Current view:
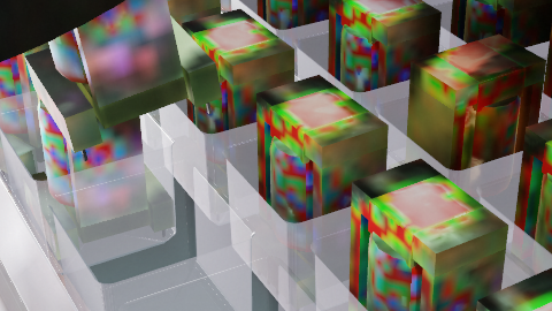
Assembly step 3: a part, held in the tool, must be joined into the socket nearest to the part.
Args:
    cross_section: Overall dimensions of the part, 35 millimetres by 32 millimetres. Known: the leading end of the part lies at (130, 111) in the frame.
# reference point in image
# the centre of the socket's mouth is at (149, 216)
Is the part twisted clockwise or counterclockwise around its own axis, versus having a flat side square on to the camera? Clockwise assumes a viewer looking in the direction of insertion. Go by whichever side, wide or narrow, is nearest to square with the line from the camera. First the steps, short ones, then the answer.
Across its leading end, its midline runs from (67, 134) to (191, 88)
Square to the camera, that would run from (64, 127) to (195, 94)
So it's rolled about 12° counterclockwise
So: Counterclockwise
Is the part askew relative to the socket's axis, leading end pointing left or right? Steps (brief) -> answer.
Leading end at (130, 111)
20 mm back along its center line: (111, 36)
If it were straight, that would be at (123, 33)
The difference has a component of 12.0 px left
At about 4.54 px/mm, that's 12.0 / 4.54 = 2.6 mm
Its tail end leans asin(2.6 / 20) = 7° that way, so its leading end points right
So: Right
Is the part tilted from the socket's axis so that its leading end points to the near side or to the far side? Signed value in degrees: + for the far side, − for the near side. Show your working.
Leading end at (130, 111)
20 mm back along its center line: (111, 36)
If it were straight, that would be at (123, 33)
The difference has a component of 1.7 px to the near side
At about 1.95 px/mm, that's 1.7 / 1.95 = 0.9 mm
Its tail end leans asin(0.9 / 20) = 3° that way, so its leading end points to the far side
So: +3
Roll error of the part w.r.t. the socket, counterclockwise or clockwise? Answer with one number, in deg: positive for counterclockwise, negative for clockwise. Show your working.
Across its leading end, its midline runs from (67, 134) to (191, 88)
Matched to the socket, that would run from (68, 135) to (190, 87)
So it's rolled about 2° clockwise
So: -2
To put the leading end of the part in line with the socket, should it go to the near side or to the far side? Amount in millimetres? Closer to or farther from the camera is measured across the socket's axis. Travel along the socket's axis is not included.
0.2 mm to the far side
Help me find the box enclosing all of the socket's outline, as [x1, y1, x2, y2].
[45, 157, 259, 286]
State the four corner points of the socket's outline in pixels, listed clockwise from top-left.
(45, 198), (190, 157), (259, 235), (100, 286)
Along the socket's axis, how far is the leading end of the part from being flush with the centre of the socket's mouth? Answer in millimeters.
30.3 mm
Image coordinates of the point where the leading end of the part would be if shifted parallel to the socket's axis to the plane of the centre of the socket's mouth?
(140, 217)
